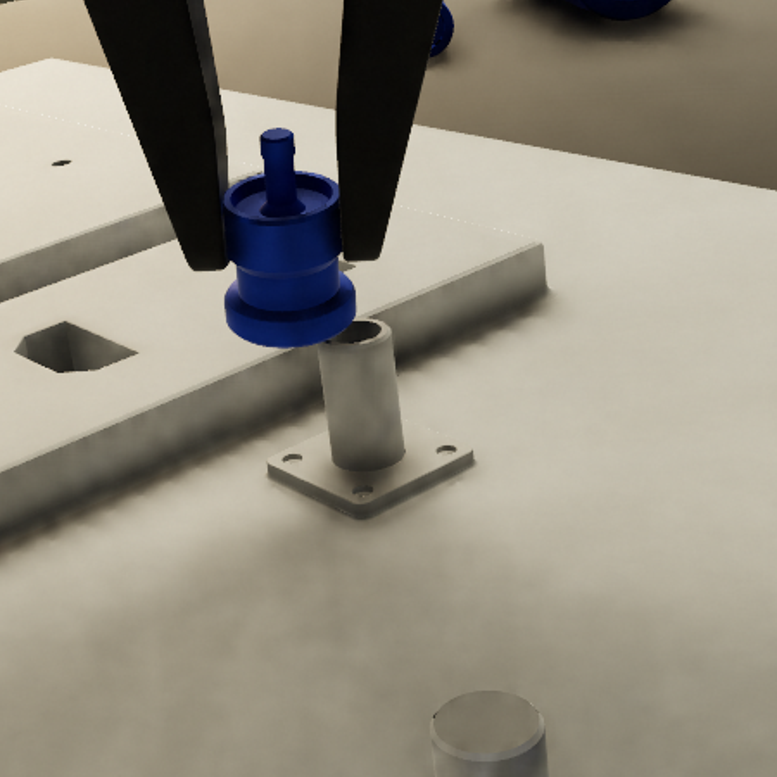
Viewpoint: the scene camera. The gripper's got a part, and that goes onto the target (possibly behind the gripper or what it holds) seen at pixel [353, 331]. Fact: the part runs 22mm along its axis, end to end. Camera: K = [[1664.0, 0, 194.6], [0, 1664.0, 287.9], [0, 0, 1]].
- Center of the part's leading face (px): [291, 317]
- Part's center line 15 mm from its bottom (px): [281, 194]
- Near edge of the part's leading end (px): [294, 349]
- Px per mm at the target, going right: 9.1
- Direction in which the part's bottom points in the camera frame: [0.10, 0.88, 0.47]
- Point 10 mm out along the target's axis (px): [342, 246]
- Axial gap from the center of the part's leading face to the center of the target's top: 2 mm
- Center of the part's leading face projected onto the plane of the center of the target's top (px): [293, 334]
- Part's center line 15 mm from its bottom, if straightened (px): [273, 188]
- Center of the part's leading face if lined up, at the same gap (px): [351, 314]
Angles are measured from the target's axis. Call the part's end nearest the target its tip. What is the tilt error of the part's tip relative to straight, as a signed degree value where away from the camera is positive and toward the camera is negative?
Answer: +8°
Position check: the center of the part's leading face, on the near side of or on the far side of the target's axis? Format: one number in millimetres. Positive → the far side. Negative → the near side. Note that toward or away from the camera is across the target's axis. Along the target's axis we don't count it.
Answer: +2
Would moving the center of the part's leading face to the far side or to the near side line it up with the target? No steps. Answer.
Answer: Near side
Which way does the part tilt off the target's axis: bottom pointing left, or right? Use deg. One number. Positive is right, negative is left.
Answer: -3
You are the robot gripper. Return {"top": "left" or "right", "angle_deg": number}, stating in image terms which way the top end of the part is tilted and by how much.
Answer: {"top": "right", "angle_deg": 3}
